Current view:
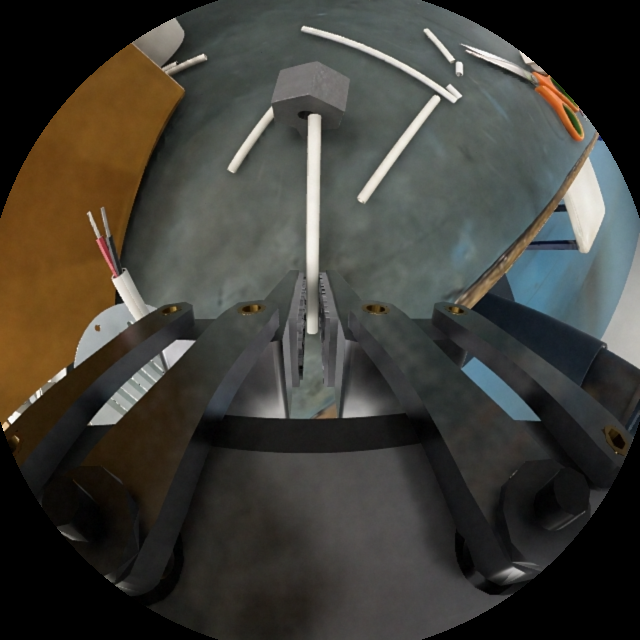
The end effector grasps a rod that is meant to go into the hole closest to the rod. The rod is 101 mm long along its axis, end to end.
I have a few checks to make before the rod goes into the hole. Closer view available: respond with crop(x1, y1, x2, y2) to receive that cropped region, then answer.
crop(260, 100, 360, 200)
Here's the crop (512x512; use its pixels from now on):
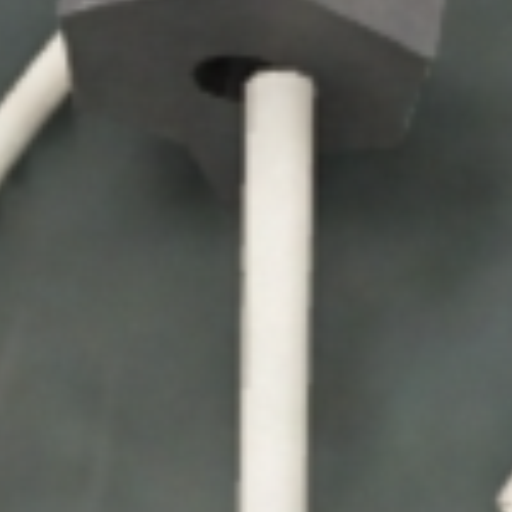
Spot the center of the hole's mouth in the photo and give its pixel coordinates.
(240, 79)
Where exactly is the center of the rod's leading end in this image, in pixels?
(280, 84)
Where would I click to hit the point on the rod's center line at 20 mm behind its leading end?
(276, 292)
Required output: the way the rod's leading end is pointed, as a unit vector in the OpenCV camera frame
[0.02, -0.90, -0.43]
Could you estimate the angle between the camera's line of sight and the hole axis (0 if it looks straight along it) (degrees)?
58.2 degrees
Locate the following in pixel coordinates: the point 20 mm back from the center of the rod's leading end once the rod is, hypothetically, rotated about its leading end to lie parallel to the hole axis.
(244, 281)
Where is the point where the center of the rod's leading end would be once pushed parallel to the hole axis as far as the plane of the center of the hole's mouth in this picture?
(283, 66)
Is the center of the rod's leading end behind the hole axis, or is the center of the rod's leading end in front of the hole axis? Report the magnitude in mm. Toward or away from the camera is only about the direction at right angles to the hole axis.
In front, 3.4 mm
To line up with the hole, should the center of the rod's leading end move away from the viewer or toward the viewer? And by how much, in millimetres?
Away, 3.4 mm
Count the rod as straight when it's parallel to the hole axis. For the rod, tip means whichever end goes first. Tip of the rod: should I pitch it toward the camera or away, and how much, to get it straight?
Away, 6.6°
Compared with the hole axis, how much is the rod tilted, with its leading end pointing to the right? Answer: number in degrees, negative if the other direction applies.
-7.8
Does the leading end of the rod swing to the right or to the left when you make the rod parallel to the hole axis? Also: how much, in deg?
Right, 7.8 degrees
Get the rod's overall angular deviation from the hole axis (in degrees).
10.2 degrees
